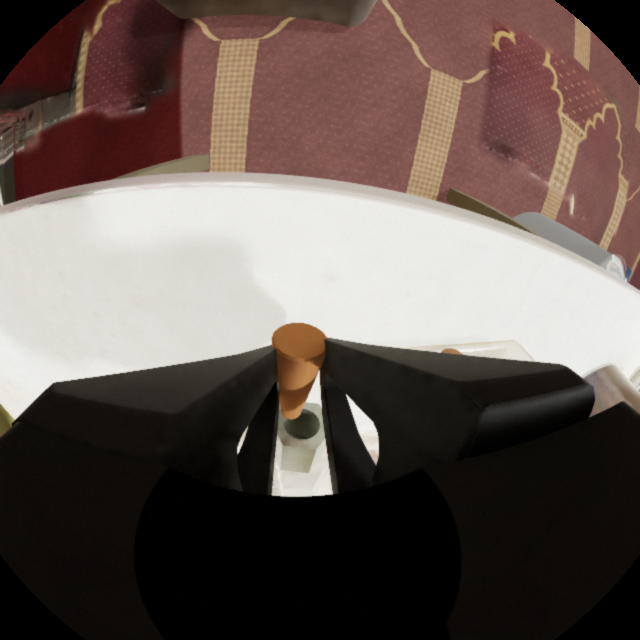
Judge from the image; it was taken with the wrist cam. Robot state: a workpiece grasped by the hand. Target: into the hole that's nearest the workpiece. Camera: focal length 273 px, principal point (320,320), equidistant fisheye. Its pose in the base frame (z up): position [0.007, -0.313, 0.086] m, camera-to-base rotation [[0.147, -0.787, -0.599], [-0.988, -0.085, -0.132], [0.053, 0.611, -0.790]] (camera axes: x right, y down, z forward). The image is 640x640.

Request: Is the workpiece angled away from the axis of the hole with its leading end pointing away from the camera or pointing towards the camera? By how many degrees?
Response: 0°
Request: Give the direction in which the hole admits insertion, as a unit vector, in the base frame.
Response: [-1.00, 0.00, 0.00]
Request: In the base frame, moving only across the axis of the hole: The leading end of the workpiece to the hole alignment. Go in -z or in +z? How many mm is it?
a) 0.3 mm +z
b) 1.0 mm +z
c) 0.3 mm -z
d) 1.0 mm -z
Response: b
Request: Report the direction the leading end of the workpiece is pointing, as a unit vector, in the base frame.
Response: [-1.00, 0.00, 0.00]
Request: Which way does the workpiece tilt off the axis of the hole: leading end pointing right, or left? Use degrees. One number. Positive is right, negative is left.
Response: 0
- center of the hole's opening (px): (301,423)
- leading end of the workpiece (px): (290,412)
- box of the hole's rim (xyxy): [283, 408, 319, 439]
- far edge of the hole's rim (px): (303,408)
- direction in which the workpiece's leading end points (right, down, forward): [-0.15, 0.79, 0.60]
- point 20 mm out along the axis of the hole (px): (307,395)
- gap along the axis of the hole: 6.3 mm
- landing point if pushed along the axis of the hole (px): (289,420)
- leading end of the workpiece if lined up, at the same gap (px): (303,415)
